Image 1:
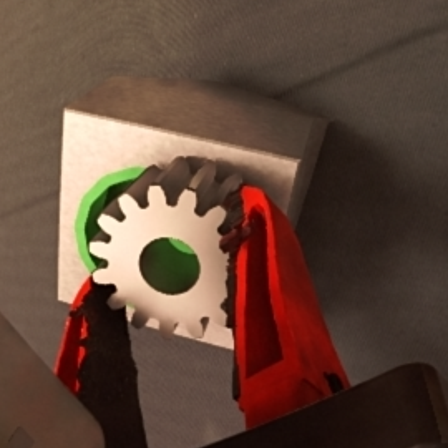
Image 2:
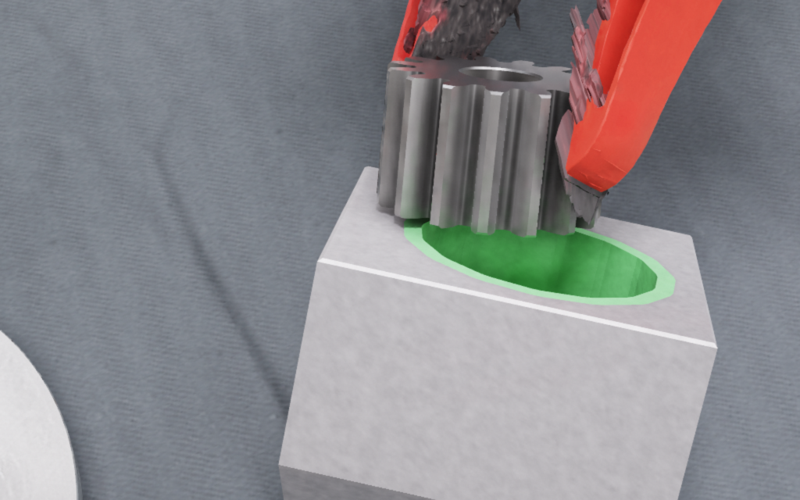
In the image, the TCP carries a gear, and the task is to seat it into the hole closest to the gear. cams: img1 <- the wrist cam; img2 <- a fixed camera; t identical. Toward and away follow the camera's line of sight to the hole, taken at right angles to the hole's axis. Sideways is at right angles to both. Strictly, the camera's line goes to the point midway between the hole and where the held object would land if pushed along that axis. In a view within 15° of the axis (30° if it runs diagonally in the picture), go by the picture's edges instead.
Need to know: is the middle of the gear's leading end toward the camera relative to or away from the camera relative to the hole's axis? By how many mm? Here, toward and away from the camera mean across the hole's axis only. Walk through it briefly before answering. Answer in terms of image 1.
Image 1: leading end at [191, 228], hole at [152, 246]
Image 2: leading end at [487, 208], hole at [539, 253]
Let g be the gap along the axis, d the offset away from image 1's camera, and s the offset to the right in image 1
s ≈ 6.9 mm
In image 1 it looks -10.1 mm out along the axis: 0.57 g + 0.82 d - 0.03 s = -10.1
In image 2 it looks 6.1 mm out along the axis: 0.96 g - 0.09 d + 0.26 s = 6.1
Solving: g = 3.1 mm, d = -14.3 mm
Final answer: 14.3 mm toward
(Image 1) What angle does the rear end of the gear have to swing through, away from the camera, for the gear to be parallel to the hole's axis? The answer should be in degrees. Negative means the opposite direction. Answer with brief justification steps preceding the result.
If it were straight, the gear would be seen about 32° from end-on
It's seen about 25° from end-on
Its rear end leans 32 - 25 = 7° toward the camera, so its leading end points away from the camera
Final answer: 7
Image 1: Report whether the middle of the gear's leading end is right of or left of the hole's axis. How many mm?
6.9 mm right
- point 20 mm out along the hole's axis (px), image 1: [129, 281]
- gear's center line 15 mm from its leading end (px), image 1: [179, 249]
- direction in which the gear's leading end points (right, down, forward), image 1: [0.22, -0.32, 0.92]
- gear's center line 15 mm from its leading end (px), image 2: [495, 130]
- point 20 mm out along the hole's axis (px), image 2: [563, 148]
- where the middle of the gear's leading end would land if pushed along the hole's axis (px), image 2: [483, 224]
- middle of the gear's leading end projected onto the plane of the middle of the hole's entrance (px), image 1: [194, 223]
